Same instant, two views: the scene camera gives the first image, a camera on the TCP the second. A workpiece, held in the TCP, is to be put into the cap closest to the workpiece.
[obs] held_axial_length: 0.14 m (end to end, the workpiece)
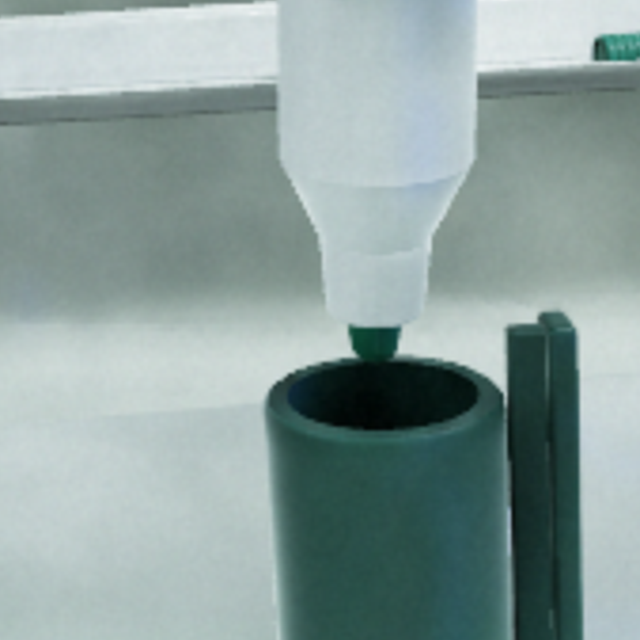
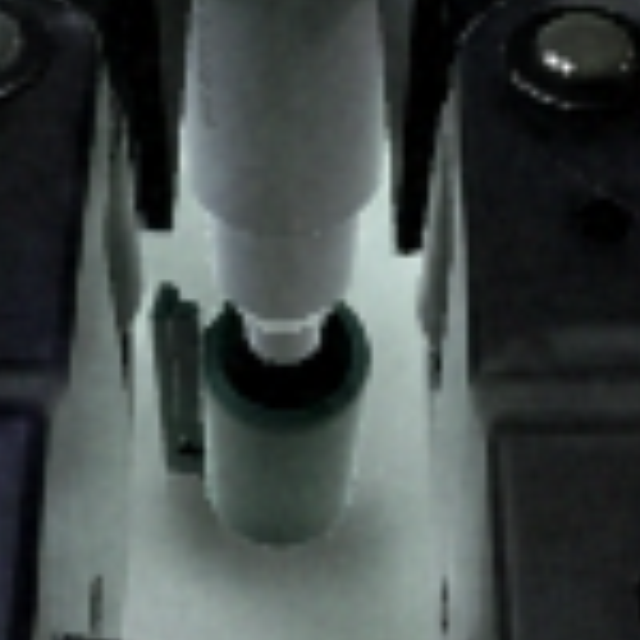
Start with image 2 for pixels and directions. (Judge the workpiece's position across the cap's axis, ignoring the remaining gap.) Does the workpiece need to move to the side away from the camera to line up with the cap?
Yes

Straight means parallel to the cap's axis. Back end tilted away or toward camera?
away
